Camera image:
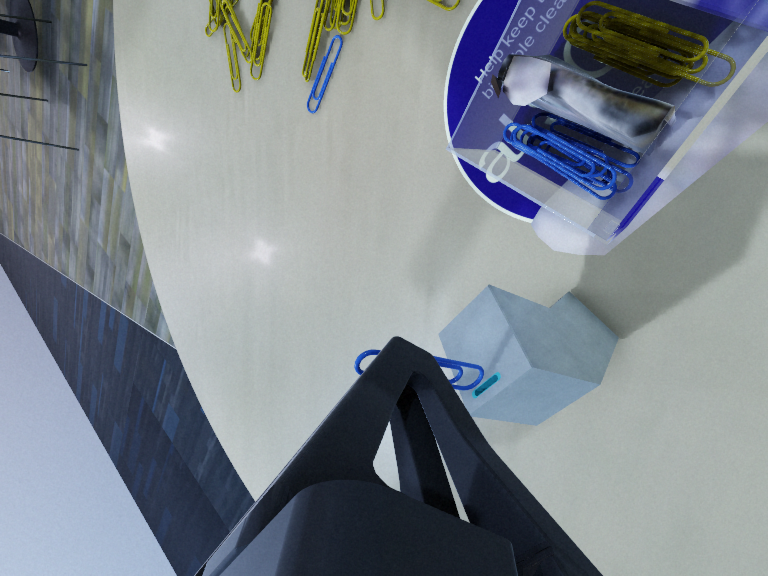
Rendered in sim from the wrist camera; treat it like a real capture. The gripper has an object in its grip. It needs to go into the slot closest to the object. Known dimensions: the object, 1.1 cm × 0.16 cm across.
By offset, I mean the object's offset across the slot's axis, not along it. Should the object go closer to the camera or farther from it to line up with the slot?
Closer
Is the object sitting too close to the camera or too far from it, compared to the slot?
Too far
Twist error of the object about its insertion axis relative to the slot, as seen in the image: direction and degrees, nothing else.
counterclockwise 17°
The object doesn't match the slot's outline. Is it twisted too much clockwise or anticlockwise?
anticlockwise
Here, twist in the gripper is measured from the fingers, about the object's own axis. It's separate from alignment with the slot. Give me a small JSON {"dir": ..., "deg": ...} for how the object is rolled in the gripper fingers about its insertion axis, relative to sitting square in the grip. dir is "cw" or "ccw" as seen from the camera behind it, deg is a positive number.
{"dir": "ccw", "deg": 14}
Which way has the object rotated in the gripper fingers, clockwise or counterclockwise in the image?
Counterclockwise
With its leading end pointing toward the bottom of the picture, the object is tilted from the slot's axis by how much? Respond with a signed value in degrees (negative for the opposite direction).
-2
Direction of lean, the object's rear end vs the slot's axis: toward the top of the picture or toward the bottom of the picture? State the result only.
Down
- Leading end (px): (481, 379)
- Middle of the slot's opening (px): (485, 385)
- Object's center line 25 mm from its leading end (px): (426, 370)
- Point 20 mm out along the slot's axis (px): (443, 376)
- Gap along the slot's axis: 2 mm
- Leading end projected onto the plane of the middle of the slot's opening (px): (485, 380)
